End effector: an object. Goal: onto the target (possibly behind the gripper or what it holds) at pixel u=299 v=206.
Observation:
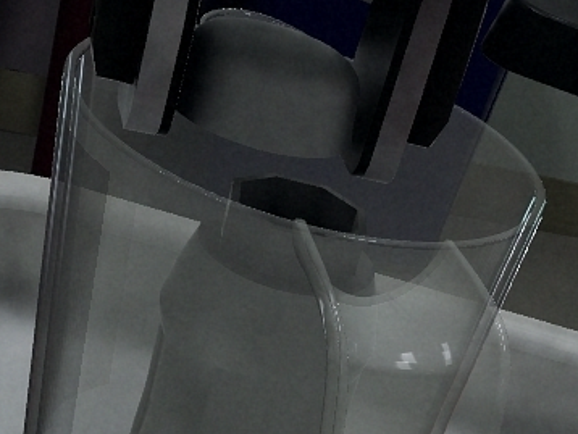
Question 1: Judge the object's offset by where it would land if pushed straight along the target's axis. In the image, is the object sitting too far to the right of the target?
No
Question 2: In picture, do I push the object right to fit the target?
Yes
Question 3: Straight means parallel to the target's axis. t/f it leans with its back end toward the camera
false
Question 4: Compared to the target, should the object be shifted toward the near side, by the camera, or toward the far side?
Toward the far side, 1.9 mm.
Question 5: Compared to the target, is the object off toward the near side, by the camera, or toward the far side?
Toward the near side, 1.9 mm.
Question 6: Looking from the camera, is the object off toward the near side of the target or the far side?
Near side
